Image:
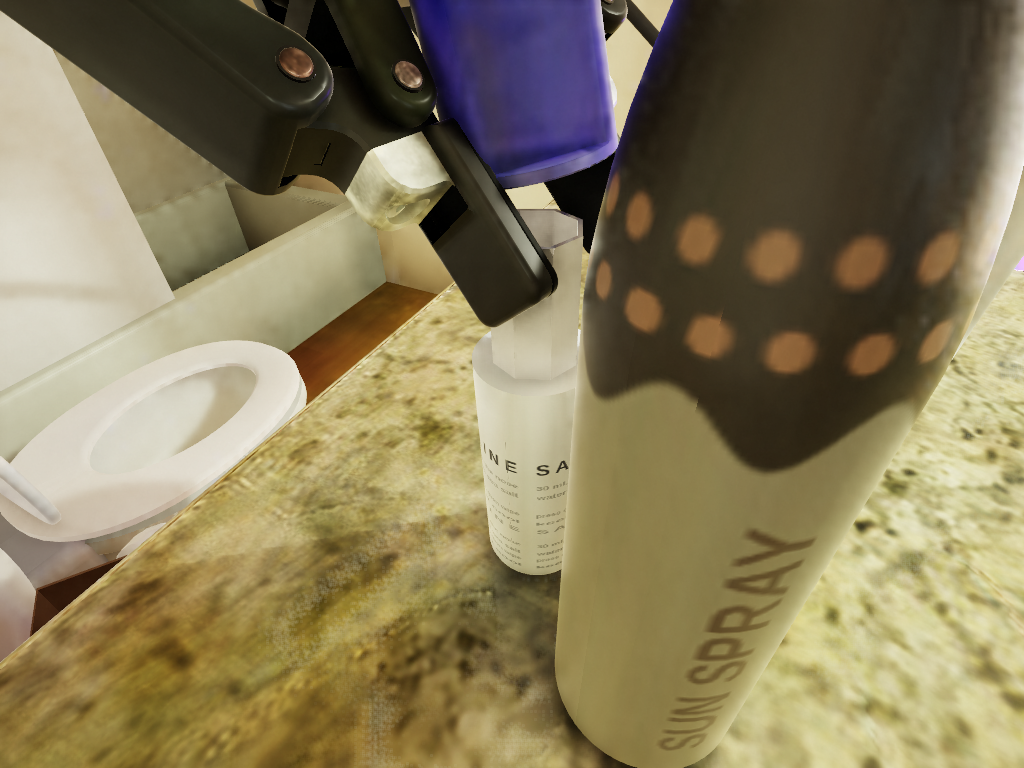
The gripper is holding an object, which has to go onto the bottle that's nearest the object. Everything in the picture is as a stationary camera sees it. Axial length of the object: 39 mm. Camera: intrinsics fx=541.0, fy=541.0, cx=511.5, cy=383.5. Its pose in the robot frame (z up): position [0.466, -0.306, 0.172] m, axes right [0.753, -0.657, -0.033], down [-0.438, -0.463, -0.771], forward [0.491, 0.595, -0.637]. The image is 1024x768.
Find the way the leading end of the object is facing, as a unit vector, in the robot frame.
[0.08, -0.20, -0.98]
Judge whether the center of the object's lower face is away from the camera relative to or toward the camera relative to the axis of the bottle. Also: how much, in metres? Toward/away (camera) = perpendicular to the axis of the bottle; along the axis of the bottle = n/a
Toward, 0.0003 m
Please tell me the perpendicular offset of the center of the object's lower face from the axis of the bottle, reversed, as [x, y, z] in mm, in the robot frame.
[0.0, 0.4, 0.0]
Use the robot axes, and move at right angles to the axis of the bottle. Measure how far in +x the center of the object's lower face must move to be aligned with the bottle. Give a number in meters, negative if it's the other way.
0.0000
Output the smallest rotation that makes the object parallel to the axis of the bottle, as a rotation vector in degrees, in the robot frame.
[11, 5, 0]
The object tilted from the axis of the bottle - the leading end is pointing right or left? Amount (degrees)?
Right, 11°
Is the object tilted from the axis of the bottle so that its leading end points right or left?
Right
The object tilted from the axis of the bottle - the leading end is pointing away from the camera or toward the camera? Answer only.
Toward
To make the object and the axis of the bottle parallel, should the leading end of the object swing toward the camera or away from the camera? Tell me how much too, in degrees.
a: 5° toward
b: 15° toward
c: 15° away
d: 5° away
d
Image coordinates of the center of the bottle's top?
(534, 227)
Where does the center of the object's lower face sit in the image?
(535, 163)
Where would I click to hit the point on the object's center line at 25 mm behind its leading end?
(509, 25)
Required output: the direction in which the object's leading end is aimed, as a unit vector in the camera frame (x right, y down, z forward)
[0.22, 0.81, 0.54]
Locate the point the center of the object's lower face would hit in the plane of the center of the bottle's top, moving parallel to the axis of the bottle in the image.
(535, 228)
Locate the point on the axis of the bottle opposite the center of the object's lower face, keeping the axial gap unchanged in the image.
(534, 162)
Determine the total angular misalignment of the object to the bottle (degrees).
12°
